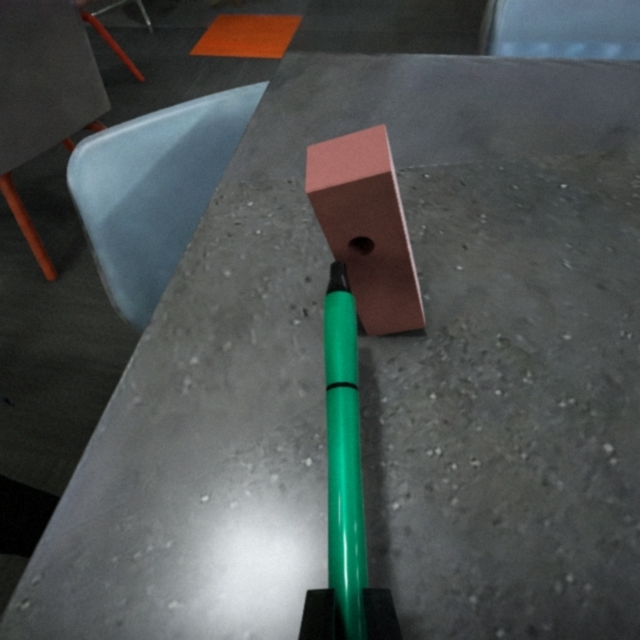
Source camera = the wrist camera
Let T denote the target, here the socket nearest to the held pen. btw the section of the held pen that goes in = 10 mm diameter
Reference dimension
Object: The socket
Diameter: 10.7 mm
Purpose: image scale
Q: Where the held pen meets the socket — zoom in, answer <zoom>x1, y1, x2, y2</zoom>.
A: <zoom>270, 220, 400, 350</zoom>
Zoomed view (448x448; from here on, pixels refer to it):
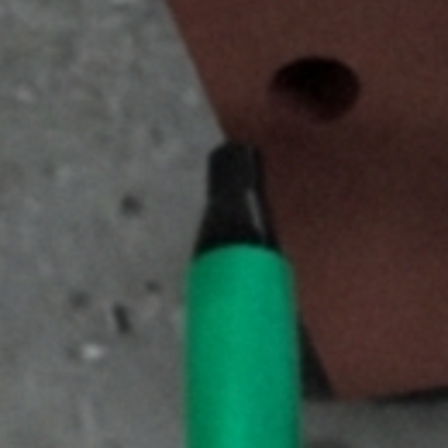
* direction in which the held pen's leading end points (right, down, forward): [0.00, -0.83, 0.56]
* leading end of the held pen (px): [234, 155]
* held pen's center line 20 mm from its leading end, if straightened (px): [237, 295]
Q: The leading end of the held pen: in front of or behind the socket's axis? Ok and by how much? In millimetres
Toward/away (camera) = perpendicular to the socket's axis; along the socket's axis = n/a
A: 4.3 mm behind
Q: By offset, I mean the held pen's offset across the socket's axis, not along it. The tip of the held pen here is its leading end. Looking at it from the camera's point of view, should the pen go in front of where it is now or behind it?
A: front
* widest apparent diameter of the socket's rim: 94 px
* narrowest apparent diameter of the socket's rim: 67 px
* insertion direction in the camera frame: [0.01, -0.82, 0.58]
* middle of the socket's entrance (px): [313, 91]
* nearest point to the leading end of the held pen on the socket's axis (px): [315, 125]
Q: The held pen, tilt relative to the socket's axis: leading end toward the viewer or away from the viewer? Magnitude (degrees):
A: 1° toward
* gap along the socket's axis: 5.4 mm
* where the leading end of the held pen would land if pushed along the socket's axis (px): [234, 121]
